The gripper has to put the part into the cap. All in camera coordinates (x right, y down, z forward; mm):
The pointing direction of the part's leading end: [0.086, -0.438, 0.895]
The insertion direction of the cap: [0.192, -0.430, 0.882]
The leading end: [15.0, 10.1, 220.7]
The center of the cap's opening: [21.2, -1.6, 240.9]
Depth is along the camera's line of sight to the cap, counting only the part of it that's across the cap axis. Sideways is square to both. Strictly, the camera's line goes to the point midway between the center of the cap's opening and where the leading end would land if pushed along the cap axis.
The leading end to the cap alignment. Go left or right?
Right
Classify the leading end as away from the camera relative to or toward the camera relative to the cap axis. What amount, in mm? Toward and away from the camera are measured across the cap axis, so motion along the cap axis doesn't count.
2 mm away
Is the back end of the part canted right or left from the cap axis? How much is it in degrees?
6 degrees right
